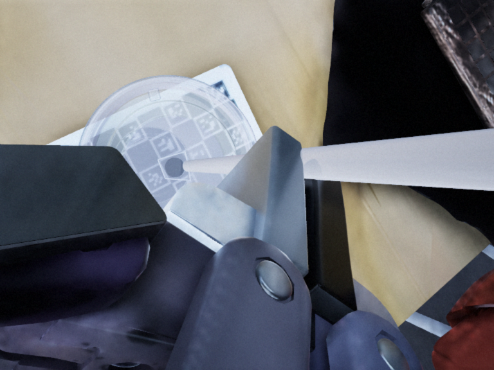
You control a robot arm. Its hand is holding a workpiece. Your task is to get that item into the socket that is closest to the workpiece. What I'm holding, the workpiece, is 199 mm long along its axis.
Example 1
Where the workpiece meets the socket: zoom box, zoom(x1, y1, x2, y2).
zoom(140, 120, 240, 220)
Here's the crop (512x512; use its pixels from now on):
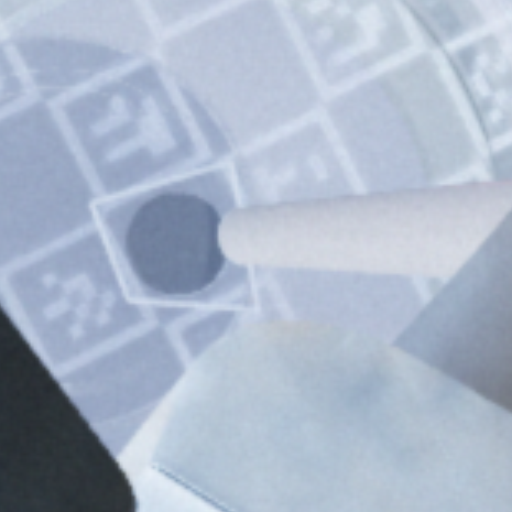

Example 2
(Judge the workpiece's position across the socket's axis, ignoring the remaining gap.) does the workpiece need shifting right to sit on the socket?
no

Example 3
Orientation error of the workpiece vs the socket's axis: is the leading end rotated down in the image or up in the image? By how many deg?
0 degrees

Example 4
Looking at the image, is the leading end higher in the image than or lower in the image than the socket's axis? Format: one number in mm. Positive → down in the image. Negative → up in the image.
-0.6

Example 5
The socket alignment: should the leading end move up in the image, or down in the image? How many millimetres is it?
down, 0.6 mm

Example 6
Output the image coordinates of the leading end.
[248, 235]

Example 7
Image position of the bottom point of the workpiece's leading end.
[248, 266]

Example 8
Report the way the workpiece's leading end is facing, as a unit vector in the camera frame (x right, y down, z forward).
[-0.28, -0.04, 0.96]

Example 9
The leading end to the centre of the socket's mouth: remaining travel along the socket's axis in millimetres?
Unclear when looking along the axis: about 13 to 38 mm. A look from the side would settle it.

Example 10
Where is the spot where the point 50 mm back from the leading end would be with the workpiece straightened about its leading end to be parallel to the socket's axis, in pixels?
[352, 237]

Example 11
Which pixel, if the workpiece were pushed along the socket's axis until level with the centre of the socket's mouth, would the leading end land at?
[217, 234]
